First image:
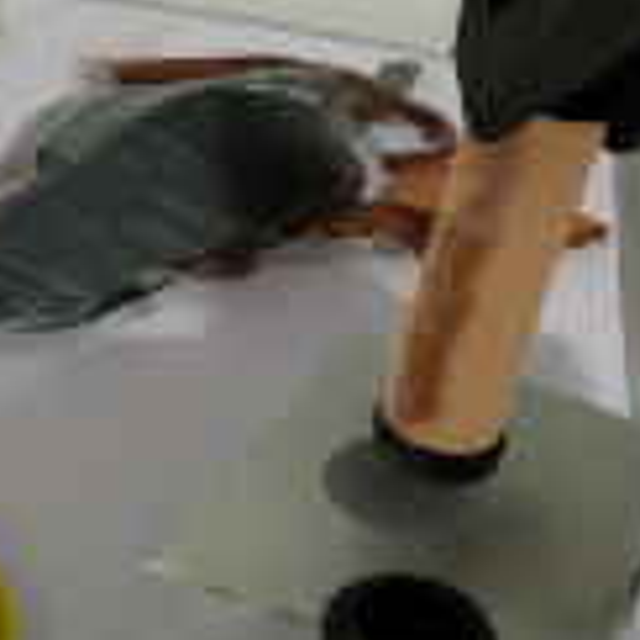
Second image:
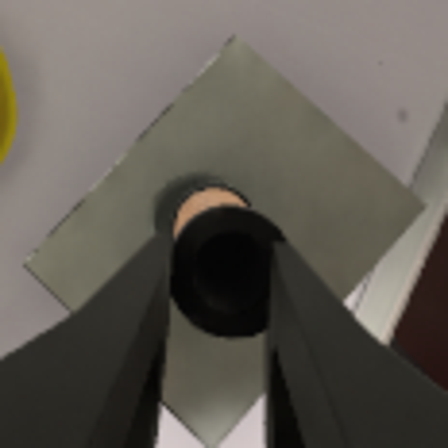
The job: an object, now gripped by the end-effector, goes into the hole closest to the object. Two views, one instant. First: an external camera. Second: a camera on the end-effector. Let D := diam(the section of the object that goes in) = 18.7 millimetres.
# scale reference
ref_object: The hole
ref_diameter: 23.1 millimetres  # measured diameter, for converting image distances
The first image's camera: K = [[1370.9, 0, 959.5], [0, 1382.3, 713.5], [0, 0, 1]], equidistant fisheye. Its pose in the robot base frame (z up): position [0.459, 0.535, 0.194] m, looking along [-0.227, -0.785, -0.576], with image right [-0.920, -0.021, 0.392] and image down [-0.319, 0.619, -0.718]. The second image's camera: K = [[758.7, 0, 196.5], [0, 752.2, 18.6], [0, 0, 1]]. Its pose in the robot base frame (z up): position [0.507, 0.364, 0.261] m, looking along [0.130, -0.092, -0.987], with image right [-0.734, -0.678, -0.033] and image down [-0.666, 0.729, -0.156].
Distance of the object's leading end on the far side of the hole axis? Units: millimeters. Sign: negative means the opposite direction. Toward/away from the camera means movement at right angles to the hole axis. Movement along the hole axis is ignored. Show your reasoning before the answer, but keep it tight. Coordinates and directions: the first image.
Leading end at (434, 450), hole at (405, 484)
Gap along the axis ≈ 4.7 mm
Pushed straight in, it lands at (427, 479)
Its miss has a component of 8.8 px farther from the camera
Scale that way ≈ 4.15 px/mm
Offset = 8.8 / 4.15 = 2.1 mm
=> 2.1
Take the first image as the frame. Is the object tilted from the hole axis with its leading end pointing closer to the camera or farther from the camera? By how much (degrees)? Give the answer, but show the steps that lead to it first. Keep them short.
Leading end at (434, 450)
30 mm back along its center line: (486, 247)
If it were straight, that would be at (482, 250)
The difference has a component of 3.4 px farther from the camera
At about 3.3 px/mm, that's 3.4 / 3.3 = 1.0 mm
Its tail end leans asin(1.0 / 30) = 2° that way, so its leading end points closer to the camera
=> closer, 2°
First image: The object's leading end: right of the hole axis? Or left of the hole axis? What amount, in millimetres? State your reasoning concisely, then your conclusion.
Leading end at (434, 450), hole at (405, 484)
Gap along the axis ≈ 4.7 mm
Pushed straight in, it lands at (427, 479)
Its miss has a component of 21.0 px right
Scale that way ≈ 7.18 px/mm
Offset = 21.0 / 7.18 = 2.9 mm
=> right, 2.9 mm
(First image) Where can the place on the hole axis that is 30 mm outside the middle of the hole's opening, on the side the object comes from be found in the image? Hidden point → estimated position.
(449, 286)
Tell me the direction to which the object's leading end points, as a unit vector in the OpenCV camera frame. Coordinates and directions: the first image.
[-0.40, 0.74, 0.54]
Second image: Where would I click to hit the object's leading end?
(213, 226)
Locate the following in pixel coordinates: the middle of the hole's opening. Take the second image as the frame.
(197, 225)
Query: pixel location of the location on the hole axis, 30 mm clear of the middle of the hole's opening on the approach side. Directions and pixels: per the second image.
(192, 244)
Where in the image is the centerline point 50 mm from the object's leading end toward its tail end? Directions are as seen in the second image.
(220, 257)
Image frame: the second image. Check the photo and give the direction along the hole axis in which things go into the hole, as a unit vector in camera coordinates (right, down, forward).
[0.03, 0.16, 0.99]
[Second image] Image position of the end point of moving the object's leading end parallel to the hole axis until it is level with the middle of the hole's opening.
(213, 223)
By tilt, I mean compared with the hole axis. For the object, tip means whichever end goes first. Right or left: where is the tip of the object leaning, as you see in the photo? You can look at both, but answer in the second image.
left
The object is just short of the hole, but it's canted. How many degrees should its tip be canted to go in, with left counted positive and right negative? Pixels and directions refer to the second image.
-2°
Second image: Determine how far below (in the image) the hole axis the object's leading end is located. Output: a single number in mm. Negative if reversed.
-0.4
